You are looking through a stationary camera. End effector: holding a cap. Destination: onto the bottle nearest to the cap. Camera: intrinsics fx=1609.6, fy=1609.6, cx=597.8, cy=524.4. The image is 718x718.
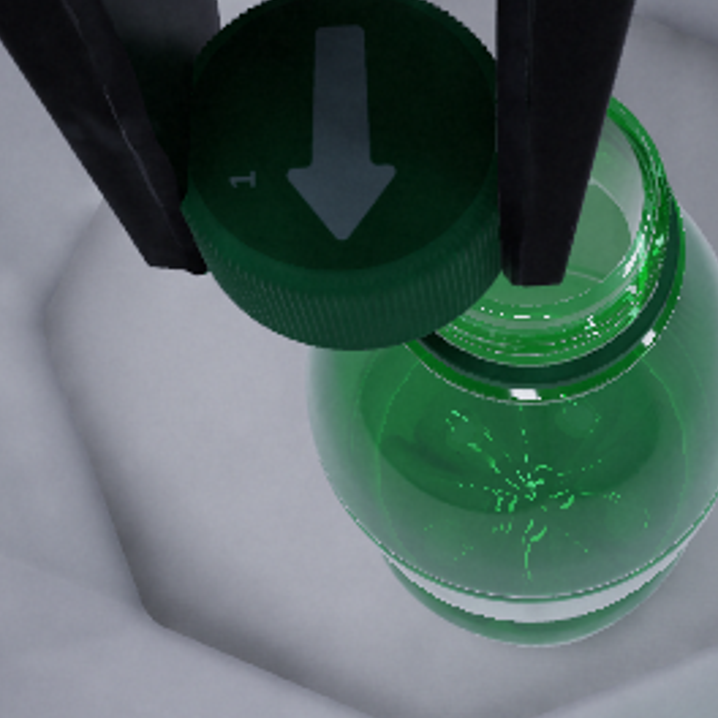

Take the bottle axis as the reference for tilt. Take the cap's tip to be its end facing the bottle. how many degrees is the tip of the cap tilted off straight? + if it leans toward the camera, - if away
+6°

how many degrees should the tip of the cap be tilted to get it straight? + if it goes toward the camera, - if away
-6°

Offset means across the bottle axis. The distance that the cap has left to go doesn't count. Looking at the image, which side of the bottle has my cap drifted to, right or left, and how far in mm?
Left, 16 mm
